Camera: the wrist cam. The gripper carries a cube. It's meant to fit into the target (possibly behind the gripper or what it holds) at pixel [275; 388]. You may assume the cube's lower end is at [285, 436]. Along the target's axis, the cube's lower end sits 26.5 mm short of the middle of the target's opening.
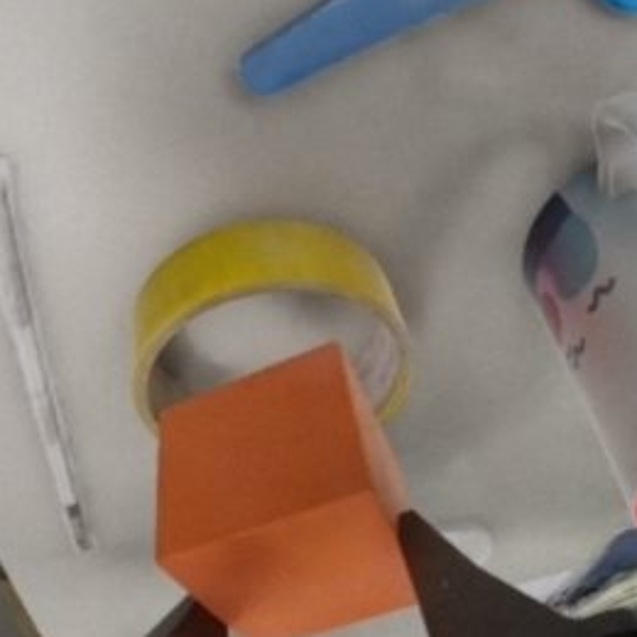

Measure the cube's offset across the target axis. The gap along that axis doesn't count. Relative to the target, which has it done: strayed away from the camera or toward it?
toward
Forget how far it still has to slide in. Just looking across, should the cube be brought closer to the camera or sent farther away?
farther away
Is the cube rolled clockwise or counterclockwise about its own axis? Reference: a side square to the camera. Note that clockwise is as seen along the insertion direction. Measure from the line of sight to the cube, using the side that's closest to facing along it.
counterclockwise
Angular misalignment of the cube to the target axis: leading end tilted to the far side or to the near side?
far side
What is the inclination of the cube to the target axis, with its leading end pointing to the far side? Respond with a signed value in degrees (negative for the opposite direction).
5.8
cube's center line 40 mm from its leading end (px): [301, 558]
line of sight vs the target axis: 48.5°
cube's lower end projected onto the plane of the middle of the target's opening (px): [273, 367]
